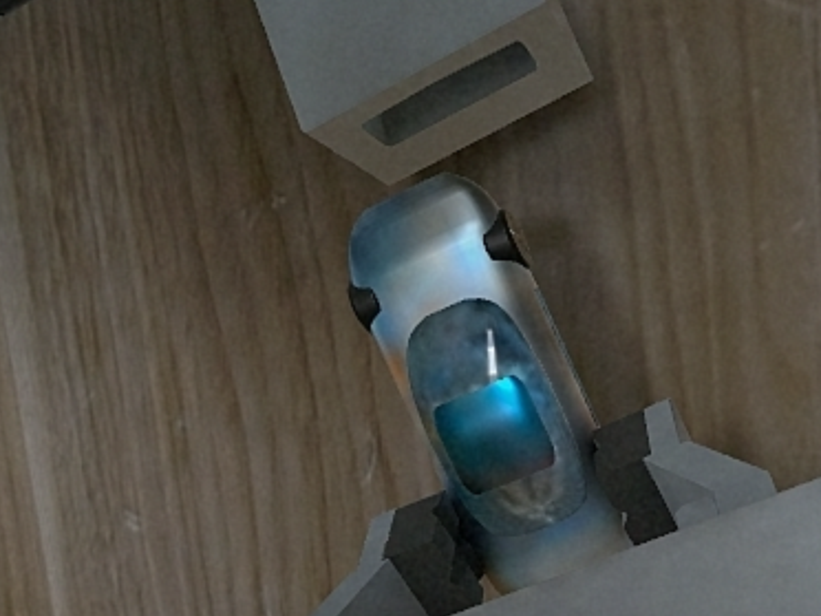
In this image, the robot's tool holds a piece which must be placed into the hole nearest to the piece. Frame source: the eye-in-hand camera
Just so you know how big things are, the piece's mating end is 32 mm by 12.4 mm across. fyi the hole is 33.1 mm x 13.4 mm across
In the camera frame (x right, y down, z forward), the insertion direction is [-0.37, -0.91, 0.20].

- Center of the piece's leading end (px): [402, 191]
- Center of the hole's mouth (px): [449, 95]
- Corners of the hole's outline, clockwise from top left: [356, 124], [518, 36], [540, 68], [389, 148]
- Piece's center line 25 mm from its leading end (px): [461, 321]
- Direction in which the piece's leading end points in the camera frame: [-0.41, -0.91, -0.10]
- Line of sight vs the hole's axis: 61 degrees
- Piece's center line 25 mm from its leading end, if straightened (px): [451, 320]
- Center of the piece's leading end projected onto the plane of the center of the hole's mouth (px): [373, 115]
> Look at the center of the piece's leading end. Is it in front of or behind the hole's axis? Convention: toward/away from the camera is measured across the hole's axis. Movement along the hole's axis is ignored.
In front
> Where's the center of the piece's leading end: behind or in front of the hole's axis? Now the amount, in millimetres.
In front, 3.1 mm
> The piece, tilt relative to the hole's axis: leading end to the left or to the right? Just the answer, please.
Left
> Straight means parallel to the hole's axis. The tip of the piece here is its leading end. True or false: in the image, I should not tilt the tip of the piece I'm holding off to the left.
True
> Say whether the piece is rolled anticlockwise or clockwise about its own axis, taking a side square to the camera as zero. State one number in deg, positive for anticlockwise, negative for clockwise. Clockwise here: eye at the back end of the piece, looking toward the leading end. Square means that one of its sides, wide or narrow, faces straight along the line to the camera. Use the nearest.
17
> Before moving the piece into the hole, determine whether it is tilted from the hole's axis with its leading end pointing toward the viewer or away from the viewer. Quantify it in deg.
Toward, 17 degrees
